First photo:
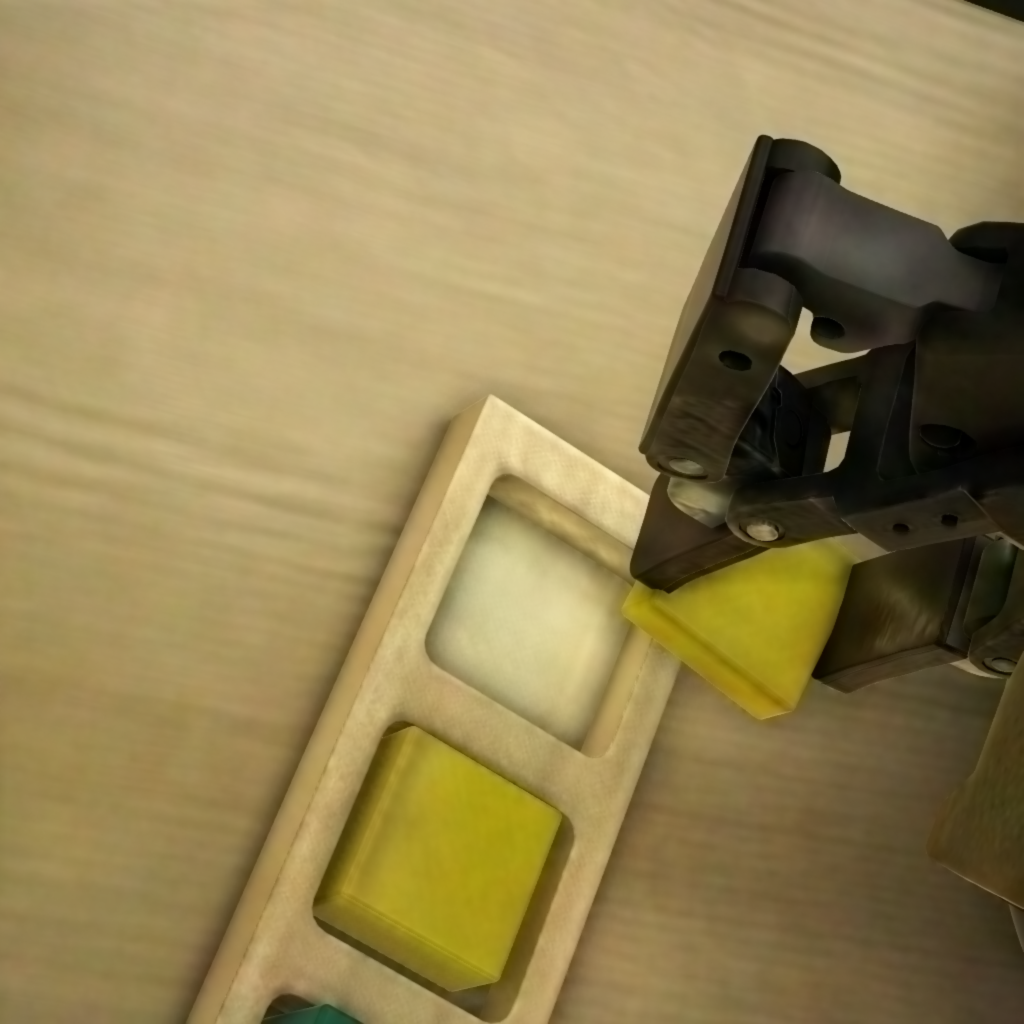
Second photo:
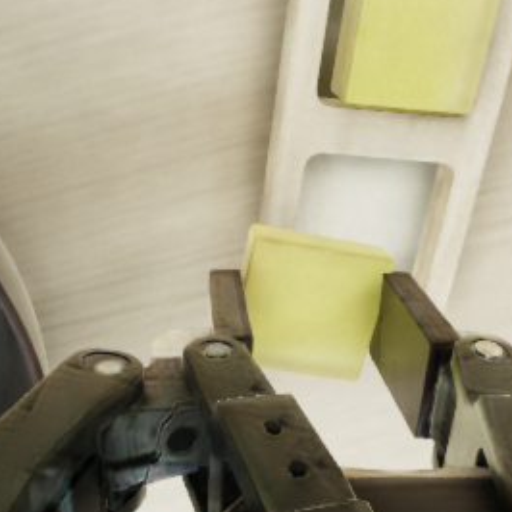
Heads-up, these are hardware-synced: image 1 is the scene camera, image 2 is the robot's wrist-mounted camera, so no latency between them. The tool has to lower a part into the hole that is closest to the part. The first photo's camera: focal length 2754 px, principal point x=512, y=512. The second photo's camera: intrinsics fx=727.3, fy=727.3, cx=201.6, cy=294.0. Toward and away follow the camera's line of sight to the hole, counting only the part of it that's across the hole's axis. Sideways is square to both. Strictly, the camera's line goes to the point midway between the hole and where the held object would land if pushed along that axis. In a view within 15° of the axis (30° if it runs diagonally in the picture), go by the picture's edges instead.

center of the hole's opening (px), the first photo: x=551, y=614
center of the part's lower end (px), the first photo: x=726, y=593
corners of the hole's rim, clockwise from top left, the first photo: x=499, y=464, x=676, y=577, x=604, y=766, x=418, y=654
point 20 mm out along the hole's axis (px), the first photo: x=610, y=588
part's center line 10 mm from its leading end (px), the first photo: x=759, y=582
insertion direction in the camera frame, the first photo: [-0.48, 0.25, 0.84]
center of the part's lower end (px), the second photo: x=301, y=295
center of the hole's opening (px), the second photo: x=367, y=230
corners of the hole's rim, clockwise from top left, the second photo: x=306, y=151, x=457, y=164, x=423, y=301, x=283, y=291
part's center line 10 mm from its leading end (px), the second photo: x=308, y=312
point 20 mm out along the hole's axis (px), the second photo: x=388, y=259
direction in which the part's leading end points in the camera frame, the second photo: [-0.03, -0.40, 0.92]
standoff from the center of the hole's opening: 21 mm
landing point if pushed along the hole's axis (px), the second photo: x=288, y=260
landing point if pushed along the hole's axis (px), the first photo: x=660, y=620
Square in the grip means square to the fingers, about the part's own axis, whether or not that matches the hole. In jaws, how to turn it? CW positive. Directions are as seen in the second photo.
-10°
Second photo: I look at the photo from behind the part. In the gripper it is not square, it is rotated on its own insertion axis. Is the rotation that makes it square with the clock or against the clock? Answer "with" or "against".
against
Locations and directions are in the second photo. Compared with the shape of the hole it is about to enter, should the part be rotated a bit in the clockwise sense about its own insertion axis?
No
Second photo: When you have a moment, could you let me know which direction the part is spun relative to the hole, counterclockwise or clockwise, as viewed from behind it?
Clockwise
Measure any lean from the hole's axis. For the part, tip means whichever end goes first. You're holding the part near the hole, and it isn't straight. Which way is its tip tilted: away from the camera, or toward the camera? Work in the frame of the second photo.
away
